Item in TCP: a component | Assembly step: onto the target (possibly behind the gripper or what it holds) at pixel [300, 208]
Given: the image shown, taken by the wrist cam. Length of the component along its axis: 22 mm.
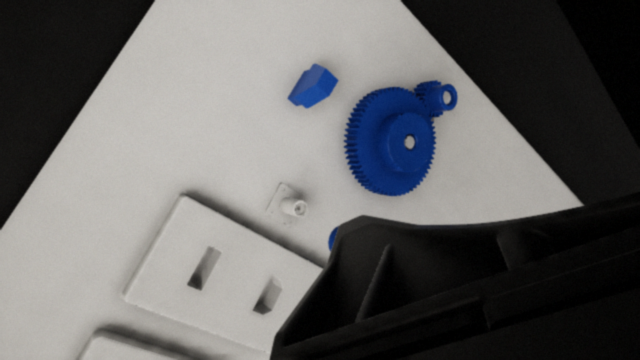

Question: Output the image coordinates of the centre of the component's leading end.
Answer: (341, 241)
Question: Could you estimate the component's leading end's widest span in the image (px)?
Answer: 34
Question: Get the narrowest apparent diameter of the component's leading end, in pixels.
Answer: 26
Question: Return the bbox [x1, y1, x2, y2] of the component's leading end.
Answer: [327, 224, 354, 257]
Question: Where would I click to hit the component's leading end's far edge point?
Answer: (353, 244)
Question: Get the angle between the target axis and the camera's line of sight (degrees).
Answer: 31
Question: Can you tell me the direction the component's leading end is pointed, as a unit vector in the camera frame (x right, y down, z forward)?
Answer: [-0.55, -0.04, 0.83]
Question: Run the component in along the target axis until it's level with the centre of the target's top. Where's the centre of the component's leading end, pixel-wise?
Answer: (303, 228)
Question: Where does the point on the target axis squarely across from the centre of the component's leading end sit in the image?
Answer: (338, 218)
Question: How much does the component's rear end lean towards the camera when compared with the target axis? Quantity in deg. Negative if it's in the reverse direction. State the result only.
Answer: -1
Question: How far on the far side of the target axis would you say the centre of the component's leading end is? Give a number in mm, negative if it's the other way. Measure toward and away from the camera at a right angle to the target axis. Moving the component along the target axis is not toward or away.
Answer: 5
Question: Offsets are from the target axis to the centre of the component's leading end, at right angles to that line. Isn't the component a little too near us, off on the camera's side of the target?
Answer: No
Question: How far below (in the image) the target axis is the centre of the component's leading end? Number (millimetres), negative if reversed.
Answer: 9
